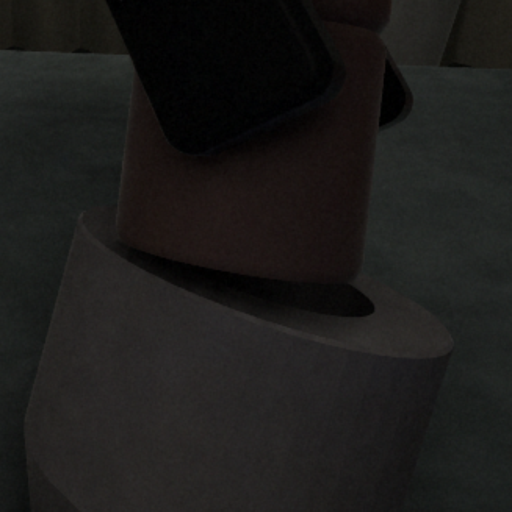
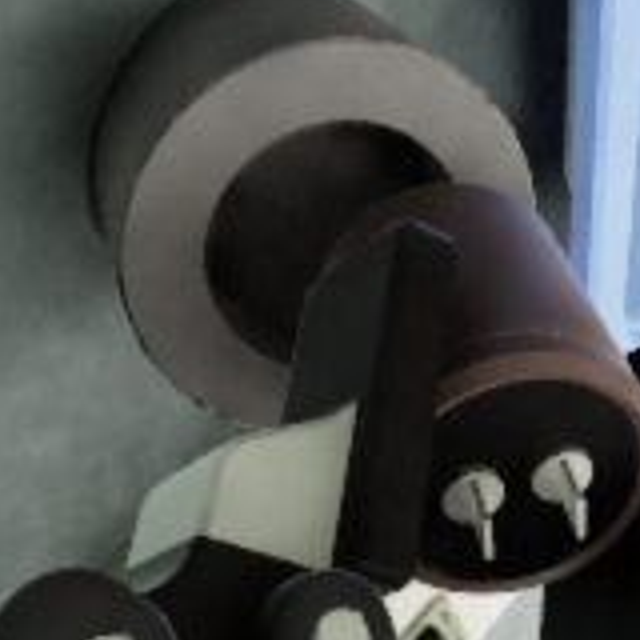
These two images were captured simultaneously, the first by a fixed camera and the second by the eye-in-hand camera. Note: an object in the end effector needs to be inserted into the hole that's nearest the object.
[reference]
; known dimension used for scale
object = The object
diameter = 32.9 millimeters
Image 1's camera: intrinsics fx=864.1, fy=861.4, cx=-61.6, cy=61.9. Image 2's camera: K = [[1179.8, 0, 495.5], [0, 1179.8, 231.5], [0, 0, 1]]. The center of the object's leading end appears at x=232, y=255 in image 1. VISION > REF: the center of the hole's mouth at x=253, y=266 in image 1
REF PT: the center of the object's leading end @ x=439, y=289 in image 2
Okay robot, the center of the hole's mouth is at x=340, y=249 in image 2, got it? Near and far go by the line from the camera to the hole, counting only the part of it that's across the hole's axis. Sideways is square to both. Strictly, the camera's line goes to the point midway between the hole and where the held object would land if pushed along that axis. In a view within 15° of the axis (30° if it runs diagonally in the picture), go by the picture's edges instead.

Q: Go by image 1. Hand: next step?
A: Swing the object's tail end 9° right and 5° towards the camera, pivoting on its leading end. Shift the object 3.2 mm right and 13.3 mm away from the camera. Then slide it straight in.
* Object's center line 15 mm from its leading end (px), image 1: x=244, y=149
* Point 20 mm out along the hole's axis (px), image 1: x=289, y=142
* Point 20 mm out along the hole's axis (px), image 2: x=384, y=314
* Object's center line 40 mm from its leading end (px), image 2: x=521, y=495
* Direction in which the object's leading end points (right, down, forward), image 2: [-0.25, -0.49, 0.83]
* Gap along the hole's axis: 3.5 mm
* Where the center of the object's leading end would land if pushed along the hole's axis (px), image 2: x=430, y=279
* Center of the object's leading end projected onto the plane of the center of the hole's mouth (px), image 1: x=225, y=278
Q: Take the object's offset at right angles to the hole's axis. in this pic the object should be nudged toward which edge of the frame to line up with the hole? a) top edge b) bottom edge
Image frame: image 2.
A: a
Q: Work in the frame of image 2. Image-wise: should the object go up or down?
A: Up
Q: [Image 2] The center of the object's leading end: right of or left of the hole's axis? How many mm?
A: Right, 12.2 mm
